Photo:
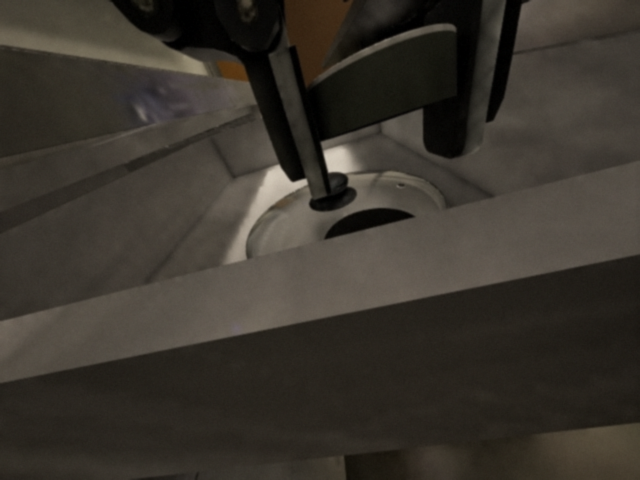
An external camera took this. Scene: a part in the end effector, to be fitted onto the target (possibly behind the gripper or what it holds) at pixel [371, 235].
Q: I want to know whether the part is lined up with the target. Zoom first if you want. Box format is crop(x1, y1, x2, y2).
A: crop(230, 50, 590, 410)
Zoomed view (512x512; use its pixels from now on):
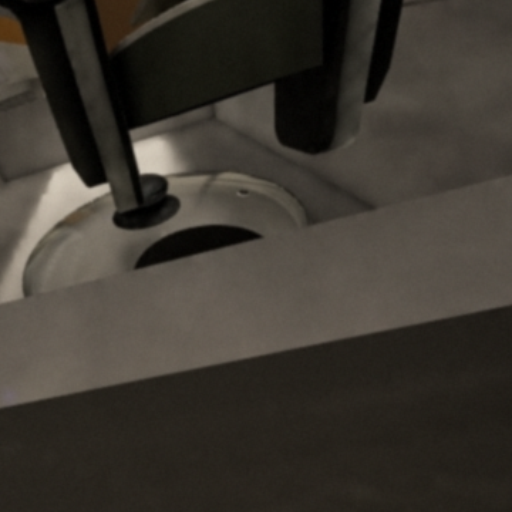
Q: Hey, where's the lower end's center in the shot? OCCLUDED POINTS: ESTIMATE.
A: (210, 103)
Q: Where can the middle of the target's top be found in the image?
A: (201, 263)
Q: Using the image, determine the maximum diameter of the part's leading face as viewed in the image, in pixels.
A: 211 px
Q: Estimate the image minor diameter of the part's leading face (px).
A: 4 px
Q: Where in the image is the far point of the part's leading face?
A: (207, 105)
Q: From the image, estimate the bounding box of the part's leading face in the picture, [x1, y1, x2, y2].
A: [122, 64, 321, 132]
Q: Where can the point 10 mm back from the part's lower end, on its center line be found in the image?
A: (202, 48)
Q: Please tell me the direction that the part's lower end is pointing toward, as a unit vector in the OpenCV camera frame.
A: [0.28, 0.86, 0.41]
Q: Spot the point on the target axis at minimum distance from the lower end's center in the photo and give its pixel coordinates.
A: (180, 119)
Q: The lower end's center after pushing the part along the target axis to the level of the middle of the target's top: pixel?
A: (221, 243)
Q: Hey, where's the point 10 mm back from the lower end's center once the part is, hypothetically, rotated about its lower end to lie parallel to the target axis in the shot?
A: (205, 46)
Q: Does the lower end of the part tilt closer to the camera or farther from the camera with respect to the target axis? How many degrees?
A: Closer, 12°
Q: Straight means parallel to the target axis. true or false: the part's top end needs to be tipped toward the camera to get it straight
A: true
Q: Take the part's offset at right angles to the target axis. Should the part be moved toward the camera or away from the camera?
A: toward the camera
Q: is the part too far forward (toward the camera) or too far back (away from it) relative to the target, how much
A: too far back, 8.0 mm
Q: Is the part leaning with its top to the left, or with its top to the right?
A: Top to the left
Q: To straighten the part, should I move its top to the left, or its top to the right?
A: Top to the right
